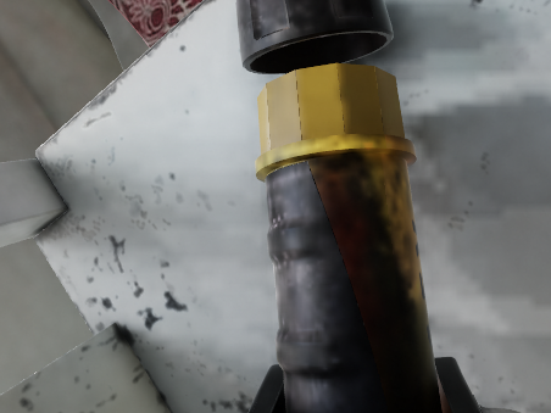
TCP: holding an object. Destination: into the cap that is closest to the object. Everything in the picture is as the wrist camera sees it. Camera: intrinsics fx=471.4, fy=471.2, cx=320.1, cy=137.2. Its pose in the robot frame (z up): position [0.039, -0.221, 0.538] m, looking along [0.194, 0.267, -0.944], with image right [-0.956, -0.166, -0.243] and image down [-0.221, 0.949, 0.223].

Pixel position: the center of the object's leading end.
(327, 93)
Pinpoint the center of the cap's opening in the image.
(318, 55)
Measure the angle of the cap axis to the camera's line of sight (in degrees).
78°
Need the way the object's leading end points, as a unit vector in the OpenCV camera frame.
[-0.10, -0.95, 0.28]
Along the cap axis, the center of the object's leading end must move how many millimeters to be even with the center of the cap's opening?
14 mm
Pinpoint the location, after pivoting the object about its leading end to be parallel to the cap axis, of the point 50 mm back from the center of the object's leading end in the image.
(357, 243)
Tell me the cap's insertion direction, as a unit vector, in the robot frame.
[0.41, -0.89, -0.21]
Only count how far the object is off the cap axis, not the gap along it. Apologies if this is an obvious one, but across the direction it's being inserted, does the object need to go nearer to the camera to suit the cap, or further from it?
further
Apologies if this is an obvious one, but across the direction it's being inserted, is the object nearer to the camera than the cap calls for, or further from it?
nearer
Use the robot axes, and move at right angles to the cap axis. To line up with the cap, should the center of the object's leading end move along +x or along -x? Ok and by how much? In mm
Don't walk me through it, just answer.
+x, 1 mm
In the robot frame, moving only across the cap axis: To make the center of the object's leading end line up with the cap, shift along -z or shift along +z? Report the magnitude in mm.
-z, 5 mm
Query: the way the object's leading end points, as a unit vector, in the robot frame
[0.36, -0.82, -0.45]
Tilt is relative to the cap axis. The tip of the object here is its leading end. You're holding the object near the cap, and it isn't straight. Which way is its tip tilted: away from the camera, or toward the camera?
away
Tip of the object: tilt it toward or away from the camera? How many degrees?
Toward, 14°
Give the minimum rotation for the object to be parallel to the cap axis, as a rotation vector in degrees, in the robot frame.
[-13, -6, 1]
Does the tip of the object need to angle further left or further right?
Further left
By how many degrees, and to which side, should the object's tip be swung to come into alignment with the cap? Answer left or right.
5 degrees, left
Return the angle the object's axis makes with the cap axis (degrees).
15°
